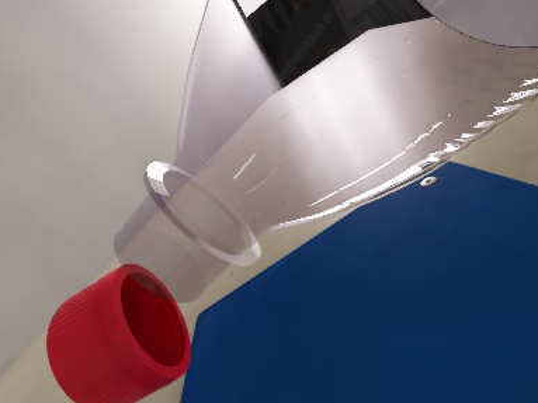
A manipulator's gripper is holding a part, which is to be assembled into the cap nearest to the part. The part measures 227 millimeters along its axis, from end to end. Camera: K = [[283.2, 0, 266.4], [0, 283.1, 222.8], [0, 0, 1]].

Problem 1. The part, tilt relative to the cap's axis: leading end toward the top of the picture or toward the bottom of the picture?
down
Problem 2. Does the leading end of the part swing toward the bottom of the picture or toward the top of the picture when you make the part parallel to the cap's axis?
up
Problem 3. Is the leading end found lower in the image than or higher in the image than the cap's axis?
higher
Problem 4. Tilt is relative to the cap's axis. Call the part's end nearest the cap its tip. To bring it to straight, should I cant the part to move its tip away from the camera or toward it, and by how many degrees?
Tip toward the camera, 13.9°
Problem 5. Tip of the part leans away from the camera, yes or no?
Yes
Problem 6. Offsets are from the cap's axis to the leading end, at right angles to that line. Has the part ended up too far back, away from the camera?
No
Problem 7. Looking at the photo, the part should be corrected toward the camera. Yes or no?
No
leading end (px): (164, 260)
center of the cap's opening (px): (156, 316)
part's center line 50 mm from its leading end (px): (310, 98)
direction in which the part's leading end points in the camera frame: [-0.68, 0.70, 0.21]
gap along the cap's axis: 10.4 mm
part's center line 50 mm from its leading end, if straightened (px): (339, 157)
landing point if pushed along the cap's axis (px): (127, 282)
